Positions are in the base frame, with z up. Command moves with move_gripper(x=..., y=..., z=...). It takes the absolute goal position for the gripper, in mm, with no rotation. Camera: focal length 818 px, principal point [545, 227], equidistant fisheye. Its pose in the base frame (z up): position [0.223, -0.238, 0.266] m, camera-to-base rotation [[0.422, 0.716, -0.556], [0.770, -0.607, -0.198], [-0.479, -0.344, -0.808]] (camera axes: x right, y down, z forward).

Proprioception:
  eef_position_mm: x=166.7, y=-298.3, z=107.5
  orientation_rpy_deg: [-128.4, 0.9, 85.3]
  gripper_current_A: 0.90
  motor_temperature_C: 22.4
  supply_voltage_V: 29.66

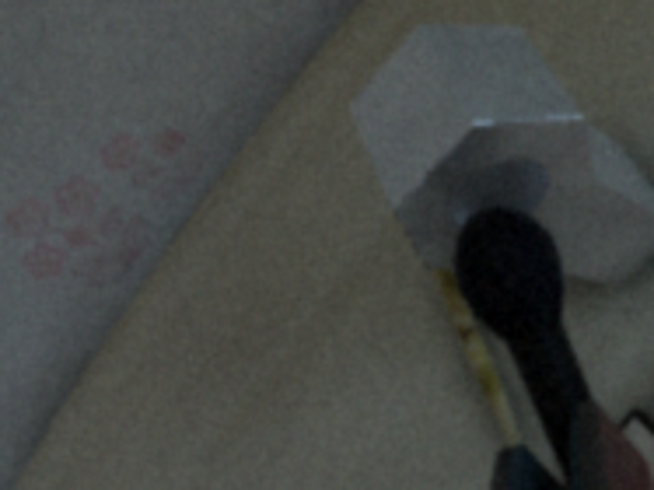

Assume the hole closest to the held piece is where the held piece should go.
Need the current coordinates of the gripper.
x=166.7, y=-298.3, z=107.5
